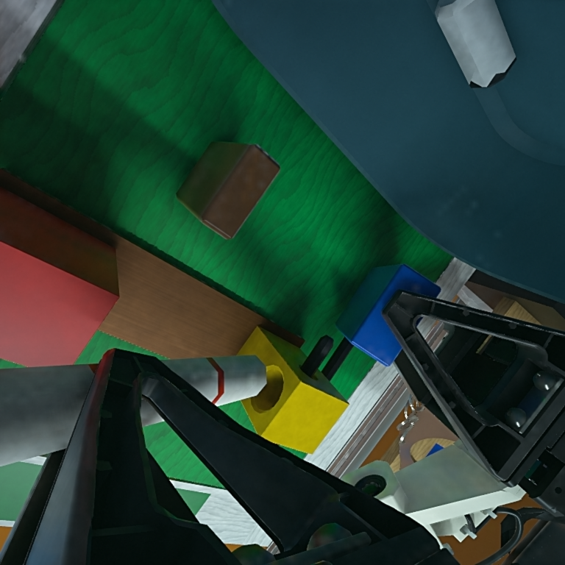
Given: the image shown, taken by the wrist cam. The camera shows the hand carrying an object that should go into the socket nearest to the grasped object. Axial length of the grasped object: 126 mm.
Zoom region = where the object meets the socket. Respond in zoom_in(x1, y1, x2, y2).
zoom_in(150, 300, 310, 460)
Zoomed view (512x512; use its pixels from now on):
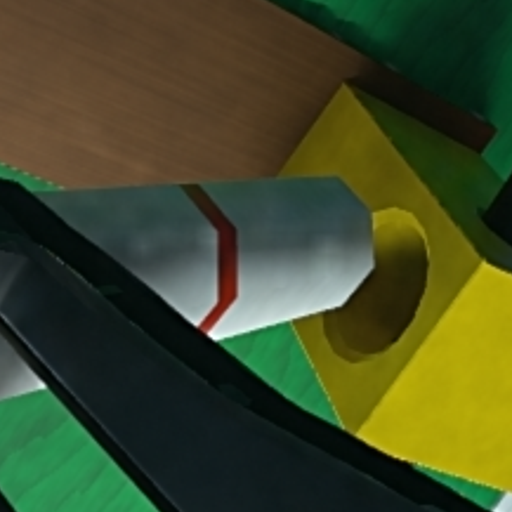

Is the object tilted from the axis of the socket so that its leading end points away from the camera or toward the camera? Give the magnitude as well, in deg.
29 deg away

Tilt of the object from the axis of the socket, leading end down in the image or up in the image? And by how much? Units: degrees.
15 deg up
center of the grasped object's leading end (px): [323, 238]
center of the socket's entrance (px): [374, 282]
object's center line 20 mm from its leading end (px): [249, 250]
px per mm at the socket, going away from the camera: 4.2
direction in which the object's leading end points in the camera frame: [0.40, 0.16, 0.90]
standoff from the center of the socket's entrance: 11.0 mm
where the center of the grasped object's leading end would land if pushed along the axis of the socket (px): [378, 262]
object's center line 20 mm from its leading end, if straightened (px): [213, 192]
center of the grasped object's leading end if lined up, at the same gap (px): [318, 260]
